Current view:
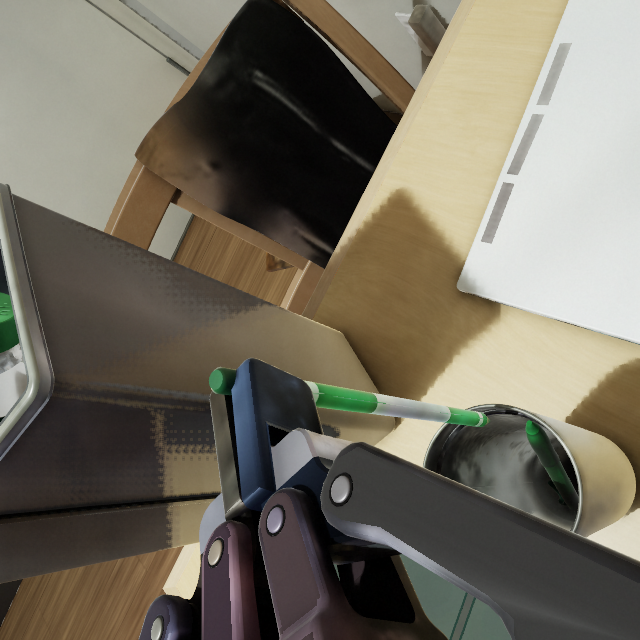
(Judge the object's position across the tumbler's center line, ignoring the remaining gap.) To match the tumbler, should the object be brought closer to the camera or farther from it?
Closer

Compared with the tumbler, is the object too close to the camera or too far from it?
Too far

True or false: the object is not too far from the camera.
False

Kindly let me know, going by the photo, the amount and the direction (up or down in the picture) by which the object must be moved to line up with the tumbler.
Down, 31 mm

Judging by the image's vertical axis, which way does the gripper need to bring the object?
Down
